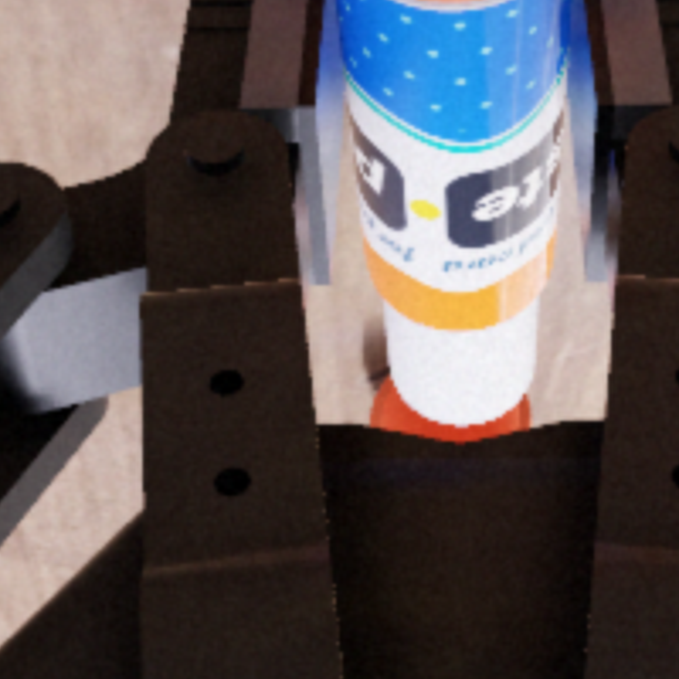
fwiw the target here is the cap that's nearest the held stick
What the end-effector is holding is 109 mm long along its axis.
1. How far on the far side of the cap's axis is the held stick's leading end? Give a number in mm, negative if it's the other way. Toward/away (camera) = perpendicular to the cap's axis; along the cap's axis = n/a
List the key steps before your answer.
Leading end at [462, 359], cap at [450, 417]
Gap along the axis ≈ 24.0 mm
Pushed straight in, it lands at [472, 438]
Its miss has a component of 24.0 px towards the camera
Scale that way ≈ 5.74 px/mm
Offset = 24.0 / 5.74 = 4.2 mm
Answer: -4.2
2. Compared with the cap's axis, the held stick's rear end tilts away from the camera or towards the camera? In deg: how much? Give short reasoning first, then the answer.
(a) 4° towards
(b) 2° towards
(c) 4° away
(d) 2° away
If it were straight, the held stick would be seen about 30° from end-on
It's seen about 26° from end-on
Its rear end leans 30 - 26 = 4° towards the camera, so its leading end points away from the camera
Answer: a
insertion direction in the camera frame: [0.07, 0.50, 0.86]
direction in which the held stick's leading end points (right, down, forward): [0.01, 0.44, 0.90]
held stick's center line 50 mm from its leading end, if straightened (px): [433, 147]
